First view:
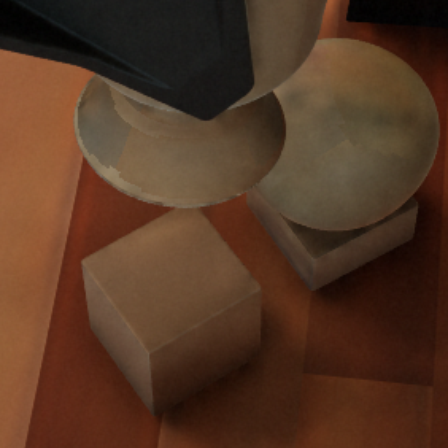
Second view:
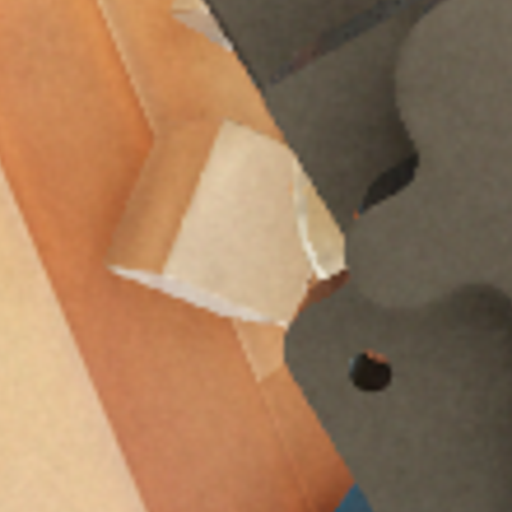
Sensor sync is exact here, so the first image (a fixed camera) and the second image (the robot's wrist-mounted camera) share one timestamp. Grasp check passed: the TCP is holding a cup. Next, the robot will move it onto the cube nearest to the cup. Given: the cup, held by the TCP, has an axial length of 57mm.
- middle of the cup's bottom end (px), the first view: (179, 129)
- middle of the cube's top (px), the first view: (170, 273)
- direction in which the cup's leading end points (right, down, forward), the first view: [-0.07, 0.65, 0.76]
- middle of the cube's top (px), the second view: (259, 222)
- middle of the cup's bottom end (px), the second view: (403, 193)
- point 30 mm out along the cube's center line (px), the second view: (344, 226)
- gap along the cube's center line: 46.9 mm
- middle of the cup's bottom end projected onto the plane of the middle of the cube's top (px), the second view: (261, 192)
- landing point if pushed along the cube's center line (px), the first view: (185, 256)
